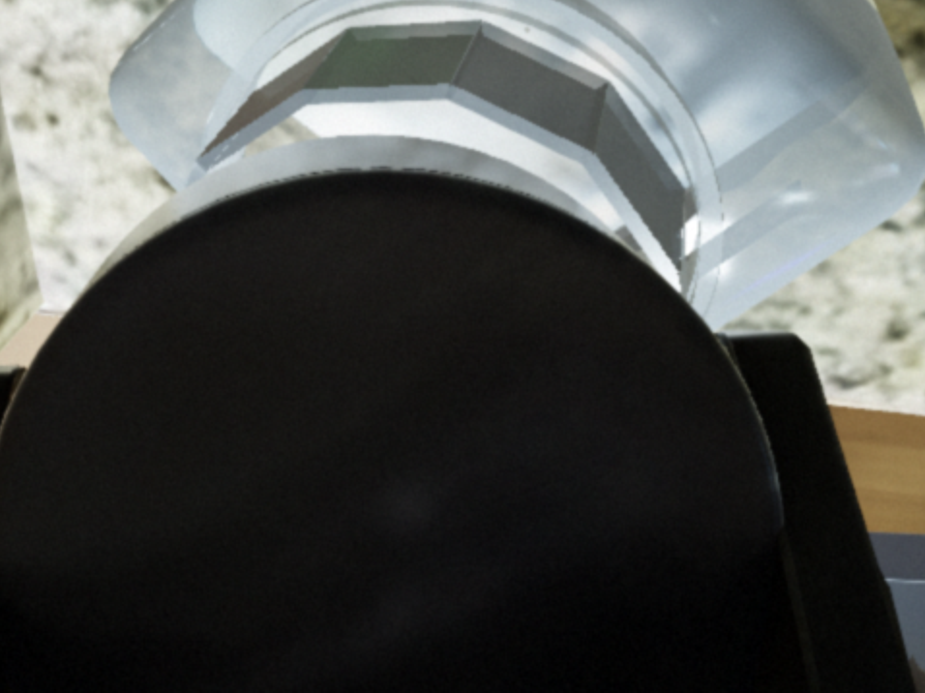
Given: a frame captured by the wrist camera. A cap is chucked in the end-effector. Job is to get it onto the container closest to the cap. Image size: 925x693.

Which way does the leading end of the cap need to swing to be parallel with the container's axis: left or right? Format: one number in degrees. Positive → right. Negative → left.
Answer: 9.2
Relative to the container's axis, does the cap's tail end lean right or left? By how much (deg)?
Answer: Right, 9.2 degrees
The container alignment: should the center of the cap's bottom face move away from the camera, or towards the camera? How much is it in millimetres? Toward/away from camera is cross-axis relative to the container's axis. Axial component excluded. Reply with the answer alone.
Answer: Towards, 3.5 mm
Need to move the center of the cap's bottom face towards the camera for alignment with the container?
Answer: Yes
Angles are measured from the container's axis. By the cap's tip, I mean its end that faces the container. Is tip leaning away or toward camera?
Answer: away
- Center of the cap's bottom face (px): [370, 466]
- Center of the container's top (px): [406, 329]
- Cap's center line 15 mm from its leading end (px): [377, 546]
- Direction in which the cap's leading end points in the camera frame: [0.01, -0.19, 0.98]
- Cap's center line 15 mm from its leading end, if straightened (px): [320, 597]
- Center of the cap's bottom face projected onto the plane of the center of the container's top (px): [409, 363]
